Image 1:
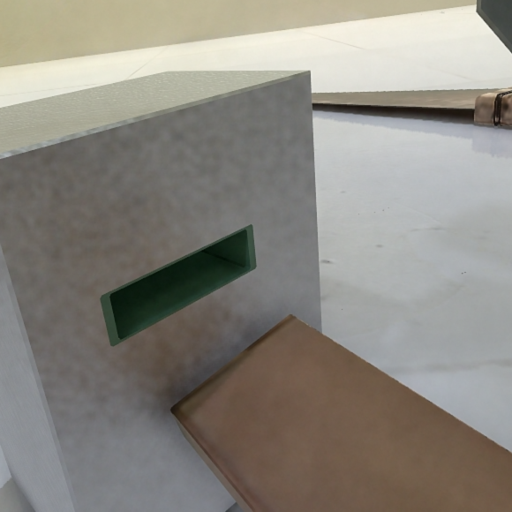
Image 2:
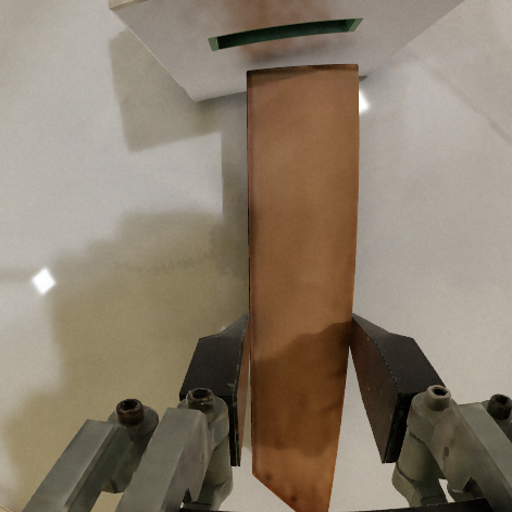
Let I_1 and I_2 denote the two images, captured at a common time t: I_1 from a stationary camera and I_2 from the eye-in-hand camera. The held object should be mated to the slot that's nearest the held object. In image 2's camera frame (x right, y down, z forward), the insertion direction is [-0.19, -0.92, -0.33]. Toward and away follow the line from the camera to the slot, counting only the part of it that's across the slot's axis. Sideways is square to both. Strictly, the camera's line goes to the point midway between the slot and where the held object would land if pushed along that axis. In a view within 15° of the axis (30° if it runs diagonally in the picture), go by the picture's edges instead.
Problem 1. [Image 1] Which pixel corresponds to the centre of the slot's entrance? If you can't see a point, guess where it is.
(187, 280)
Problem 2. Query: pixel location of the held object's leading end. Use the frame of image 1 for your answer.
(237, 370)
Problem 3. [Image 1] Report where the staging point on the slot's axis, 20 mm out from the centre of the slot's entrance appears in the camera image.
(261, 314)
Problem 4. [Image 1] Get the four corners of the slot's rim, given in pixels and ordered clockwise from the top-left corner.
(109, 294), (246, 228), (250, 269), (119, 340)
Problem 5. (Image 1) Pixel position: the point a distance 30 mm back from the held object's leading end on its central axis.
(336, 457)
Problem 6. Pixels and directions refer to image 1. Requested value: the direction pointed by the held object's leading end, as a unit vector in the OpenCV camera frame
[-0.50, -0.27, 0.82]
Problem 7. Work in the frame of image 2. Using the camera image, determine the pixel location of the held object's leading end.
(303, 67)
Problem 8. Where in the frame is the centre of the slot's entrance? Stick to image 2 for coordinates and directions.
(285, 31)
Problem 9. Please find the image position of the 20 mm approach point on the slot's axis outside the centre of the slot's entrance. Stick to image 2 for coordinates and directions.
(301, 103)
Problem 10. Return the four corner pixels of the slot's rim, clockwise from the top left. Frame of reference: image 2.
(215, 37), (356, 18), (347, 31), (219, 49)
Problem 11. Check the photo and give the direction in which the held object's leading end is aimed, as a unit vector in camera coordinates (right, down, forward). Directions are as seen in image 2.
[-0.01, -0.94, -0.34]
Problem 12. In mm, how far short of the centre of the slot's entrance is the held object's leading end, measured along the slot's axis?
4 mm
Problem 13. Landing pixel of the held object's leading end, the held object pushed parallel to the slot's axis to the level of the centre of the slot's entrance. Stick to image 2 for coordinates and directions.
(300, 54)
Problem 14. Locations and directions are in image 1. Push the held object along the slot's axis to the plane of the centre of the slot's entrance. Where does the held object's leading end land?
(223, 362)
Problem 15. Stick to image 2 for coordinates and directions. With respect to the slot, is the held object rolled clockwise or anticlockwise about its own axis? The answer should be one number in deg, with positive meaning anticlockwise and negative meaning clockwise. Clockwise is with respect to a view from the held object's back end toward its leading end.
14
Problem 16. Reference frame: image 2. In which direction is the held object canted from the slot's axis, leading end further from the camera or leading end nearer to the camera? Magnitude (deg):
Further, 2°
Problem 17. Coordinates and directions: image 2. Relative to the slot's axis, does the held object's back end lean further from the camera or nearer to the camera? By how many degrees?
Nearer, 2°
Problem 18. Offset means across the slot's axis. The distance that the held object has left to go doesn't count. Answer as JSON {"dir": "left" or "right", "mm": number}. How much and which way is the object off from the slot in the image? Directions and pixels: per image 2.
{"dir": "right", "mm": 3}
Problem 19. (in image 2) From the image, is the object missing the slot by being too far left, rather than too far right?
No
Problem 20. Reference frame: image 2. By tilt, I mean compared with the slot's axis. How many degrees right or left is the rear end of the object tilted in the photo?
10° left.
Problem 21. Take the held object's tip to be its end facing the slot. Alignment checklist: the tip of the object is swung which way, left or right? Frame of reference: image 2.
right
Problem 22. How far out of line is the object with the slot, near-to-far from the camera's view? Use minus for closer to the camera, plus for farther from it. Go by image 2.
+24 mm
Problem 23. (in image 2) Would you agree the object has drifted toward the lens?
No
